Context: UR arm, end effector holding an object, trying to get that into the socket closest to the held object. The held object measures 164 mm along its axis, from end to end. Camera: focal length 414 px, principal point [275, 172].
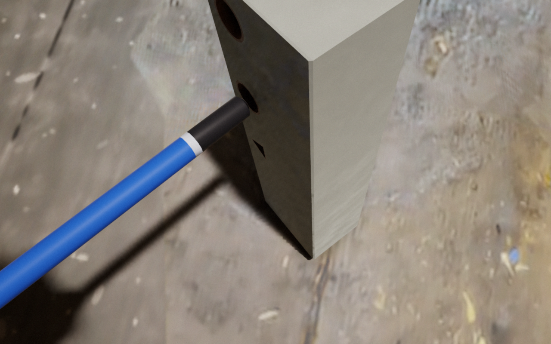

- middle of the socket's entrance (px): [247, 97]
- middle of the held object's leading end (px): [245, 103]
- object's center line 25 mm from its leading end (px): [180, 152]
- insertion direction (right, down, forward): [0.80, -0.57, 0.20]
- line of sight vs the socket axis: 76°
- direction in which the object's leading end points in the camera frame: [0.72, -0.62, 0.31]
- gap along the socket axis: 2.8 mm
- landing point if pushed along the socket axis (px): [252, 98]
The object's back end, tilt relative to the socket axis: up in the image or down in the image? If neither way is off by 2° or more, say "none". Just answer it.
down
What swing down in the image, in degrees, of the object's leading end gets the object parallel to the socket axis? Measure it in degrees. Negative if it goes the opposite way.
3
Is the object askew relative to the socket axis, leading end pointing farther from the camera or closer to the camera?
farther
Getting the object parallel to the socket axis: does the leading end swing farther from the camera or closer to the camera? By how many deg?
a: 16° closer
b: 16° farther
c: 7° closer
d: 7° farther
c
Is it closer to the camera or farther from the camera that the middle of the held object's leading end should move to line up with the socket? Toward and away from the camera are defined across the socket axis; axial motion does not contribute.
farther
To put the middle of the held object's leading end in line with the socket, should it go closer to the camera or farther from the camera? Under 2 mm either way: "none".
farther
